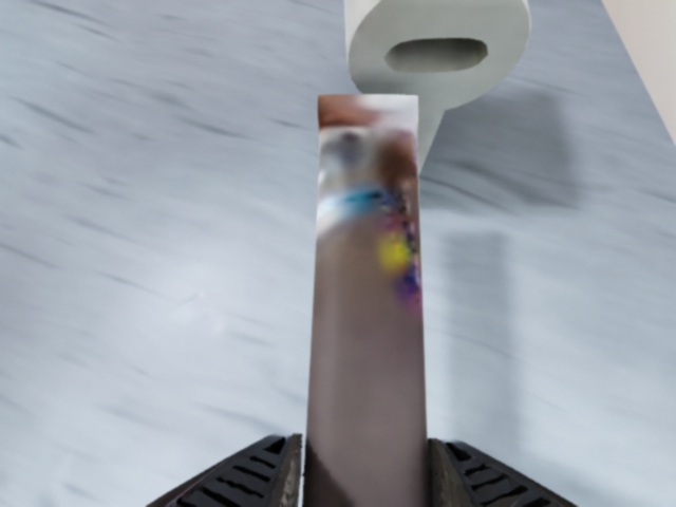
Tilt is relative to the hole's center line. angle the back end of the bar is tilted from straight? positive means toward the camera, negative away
-2°
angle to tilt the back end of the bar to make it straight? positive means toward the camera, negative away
+2°
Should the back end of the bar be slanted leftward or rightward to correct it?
It should be slanted rightward.
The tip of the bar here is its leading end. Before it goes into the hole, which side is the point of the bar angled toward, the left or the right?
It's angled toward the right.
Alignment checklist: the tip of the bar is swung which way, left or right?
right
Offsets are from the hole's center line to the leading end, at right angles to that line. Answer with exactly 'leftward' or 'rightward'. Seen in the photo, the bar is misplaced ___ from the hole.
leftward
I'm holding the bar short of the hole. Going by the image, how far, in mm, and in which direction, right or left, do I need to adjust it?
15 mm, right
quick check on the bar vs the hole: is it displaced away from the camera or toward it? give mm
away from the camera, 1 mm
